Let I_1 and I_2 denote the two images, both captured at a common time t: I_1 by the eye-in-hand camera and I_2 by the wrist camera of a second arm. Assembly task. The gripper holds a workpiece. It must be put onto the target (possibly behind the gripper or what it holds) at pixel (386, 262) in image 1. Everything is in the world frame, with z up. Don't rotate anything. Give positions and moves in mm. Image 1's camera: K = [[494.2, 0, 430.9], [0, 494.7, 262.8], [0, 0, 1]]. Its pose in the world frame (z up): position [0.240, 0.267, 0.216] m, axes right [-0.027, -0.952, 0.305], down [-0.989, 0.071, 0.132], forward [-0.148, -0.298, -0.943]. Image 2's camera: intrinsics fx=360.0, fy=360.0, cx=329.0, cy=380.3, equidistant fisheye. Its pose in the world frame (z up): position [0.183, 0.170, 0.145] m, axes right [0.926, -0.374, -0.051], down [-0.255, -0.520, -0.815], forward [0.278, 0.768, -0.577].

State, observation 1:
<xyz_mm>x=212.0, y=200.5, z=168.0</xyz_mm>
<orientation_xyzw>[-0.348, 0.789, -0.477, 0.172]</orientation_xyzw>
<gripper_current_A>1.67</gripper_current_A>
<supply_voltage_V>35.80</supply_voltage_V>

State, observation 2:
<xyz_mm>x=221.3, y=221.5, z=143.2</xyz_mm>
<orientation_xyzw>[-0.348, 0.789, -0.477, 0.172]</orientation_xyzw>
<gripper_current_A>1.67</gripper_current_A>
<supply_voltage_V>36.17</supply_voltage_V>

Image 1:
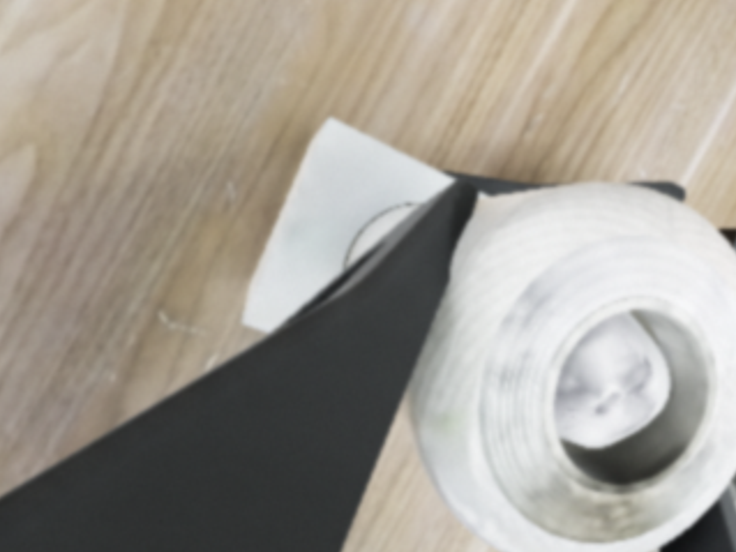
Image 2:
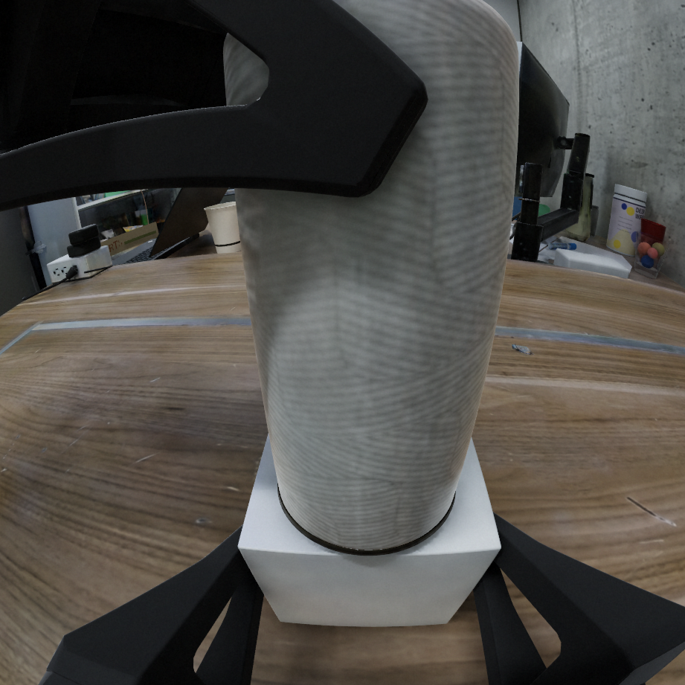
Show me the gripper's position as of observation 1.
x=212.0, y=200.5, z=168.0

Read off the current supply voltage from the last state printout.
36.17 V
